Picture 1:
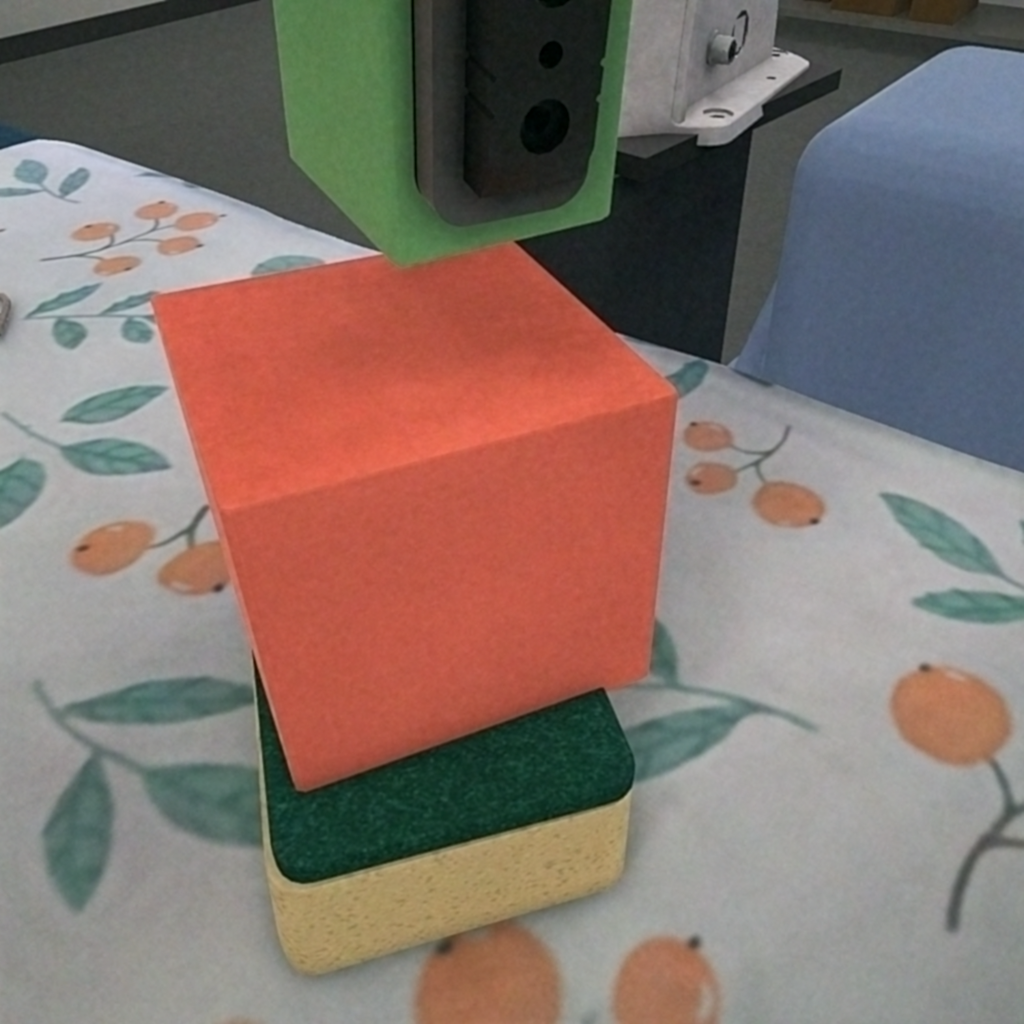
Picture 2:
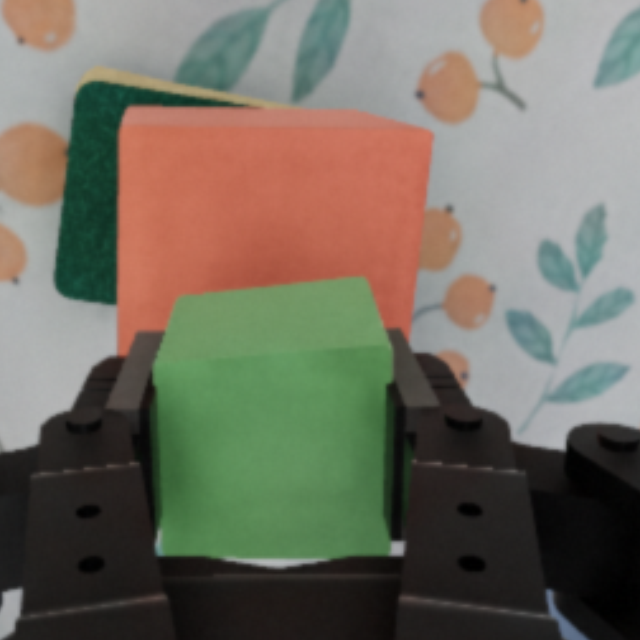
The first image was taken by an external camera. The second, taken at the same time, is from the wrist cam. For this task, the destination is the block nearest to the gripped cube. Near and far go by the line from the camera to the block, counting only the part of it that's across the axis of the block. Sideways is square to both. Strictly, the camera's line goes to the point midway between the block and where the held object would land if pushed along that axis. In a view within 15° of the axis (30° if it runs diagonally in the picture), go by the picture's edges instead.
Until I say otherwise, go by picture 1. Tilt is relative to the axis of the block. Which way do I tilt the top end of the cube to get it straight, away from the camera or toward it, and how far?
Away from the camera, 7 degrees
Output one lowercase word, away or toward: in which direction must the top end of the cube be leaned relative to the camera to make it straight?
away
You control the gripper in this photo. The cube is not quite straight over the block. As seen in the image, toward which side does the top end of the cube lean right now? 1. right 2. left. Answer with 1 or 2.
1
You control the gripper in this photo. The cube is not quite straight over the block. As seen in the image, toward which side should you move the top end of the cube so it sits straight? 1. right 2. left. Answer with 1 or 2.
2
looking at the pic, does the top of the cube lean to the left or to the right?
right
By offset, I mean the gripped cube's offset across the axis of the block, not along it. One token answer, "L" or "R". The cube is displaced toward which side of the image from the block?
R
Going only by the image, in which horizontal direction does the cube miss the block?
Rightward
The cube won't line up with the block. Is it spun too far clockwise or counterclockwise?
It's spun 3° too far counterclockwise.
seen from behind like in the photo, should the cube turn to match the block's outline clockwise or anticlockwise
clockwise
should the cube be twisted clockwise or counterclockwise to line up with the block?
clockwise
